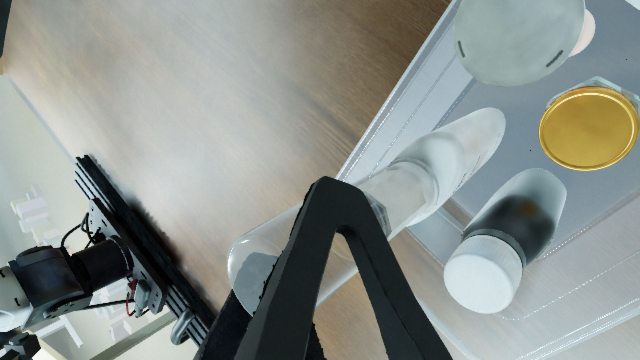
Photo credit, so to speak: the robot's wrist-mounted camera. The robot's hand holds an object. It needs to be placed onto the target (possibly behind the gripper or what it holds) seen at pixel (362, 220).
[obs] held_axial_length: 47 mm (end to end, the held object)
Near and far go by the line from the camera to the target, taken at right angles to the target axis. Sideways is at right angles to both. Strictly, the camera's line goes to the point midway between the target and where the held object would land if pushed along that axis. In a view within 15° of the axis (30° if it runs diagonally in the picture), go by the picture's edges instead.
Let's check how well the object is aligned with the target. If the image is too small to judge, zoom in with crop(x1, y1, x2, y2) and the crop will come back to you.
crop(200, 120, 440, 360)
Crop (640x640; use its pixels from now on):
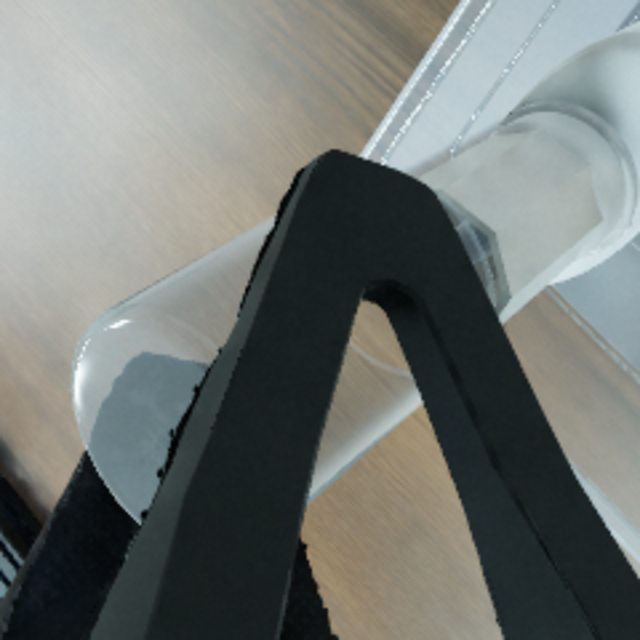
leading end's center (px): (393, 275)
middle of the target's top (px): (433, 268)
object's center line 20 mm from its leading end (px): (309, 335)
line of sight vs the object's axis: 41°
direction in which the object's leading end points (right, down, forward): [0.58, -0.29, 0.76]

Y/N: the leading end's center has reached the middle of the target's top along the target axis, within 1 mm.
no
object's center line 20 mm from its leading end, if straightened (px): (307, 333)
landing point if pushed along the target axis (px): (436, 246)

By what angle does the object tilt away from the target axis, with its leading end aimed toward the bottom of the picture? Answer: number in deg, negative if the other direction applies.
-1

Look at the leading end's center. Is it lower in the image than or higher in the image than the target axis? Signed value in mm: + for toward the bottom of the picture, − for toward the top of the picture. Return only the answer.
-2

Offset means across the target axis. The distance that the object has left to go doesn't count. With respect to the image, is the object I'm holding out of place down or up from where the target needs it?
up

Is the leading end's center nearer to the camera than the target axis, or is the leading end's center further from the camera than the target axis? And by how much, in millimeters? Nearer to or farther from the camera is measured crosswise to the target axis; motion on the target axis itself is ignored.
3 mm nearer

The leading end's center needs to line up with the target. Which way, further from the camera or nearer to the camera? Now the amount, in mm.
3 mm further

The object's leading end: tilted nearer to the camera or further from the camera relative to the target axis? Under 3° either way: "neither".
neither
